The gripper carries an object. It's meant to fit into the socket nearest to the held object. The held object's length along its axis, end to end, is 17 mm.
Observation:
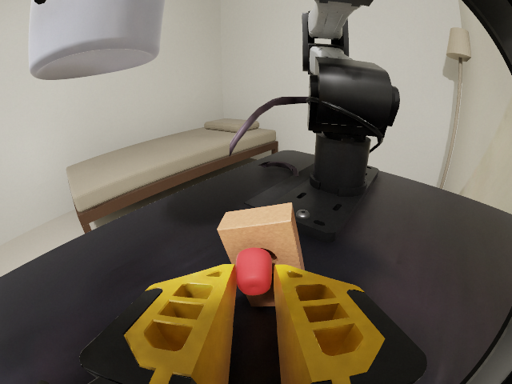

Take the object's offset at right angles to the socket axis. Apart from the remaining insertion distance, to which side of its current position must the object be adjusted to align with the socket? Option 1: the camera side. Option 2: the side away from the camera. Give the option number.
2
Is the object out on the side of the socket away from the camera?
No
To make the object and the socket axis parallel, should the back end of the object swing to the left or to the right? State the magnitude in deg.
left, 9.4°
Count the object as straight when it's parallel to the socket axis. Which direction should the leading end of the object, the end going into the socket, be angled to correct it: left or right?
right
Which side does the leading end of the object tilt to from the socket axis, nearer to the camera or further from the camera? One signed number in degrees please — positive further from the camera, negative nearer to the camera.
-2.0
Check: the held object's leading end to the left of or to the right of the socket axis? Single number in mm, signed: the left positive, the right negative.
3
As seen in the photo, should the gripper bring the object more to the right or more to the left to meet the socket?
It should bring it more to the right.
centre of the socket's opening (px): (259, 262)
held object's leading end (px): (254, 259)
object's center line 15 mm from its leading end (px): (253, 285)
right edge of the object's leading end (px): (271, 260)
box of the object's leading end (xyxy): [236, 246, 271, 270]
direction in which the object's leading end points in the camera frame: [0.00, -0.50, 0.87]
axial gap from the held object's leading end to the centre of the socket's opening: 2 mm
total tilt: 9.6°
